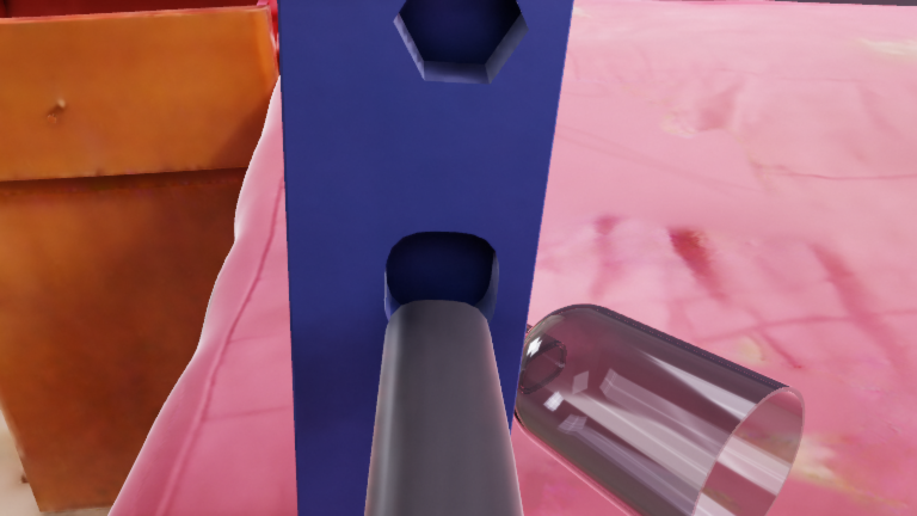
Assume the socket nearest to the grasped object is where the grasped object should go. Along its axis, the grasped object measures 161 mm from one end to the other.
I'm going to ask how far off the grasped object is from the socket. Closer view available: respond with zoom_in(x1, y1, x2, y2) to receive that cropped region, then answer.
zoom_in(240, 56, 700, 516)
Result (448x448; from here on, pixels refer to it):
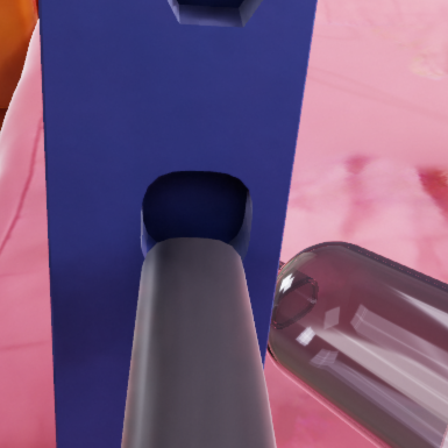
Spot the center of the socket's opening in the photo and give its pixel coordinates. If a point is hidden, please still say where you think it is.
[196, 226]
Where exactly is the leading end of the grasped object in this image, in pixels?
[191, 293]
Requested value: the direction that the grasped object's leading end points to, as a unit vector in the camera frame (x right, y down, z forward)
[-0.04, -0.30, 0.95]
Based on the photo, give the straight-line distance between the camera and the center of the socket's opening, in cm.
16.6 cm
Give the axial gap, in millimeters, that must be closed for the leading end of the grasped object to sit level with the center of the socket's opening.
12 mm
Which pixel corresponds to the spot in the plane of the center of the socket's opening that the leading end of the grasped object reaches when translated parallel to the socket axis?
[190, 258]
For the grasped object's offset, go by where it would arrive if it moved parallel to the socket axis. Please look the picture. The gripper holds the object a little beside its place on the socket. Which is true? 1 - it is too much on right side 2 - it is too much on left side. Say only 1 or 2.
2
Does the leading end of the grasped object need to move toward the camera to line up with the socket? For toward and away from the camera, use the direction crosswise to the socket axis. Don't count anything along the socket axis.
Yes
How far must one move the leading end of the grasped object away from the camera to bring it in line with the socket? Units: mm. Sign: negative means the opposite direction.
-8
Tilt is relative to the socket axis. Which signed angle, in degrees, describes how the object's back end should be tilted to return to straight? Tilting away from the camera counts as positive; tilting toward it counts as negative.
+14°
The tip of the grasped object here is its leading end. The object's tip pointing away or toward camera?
away
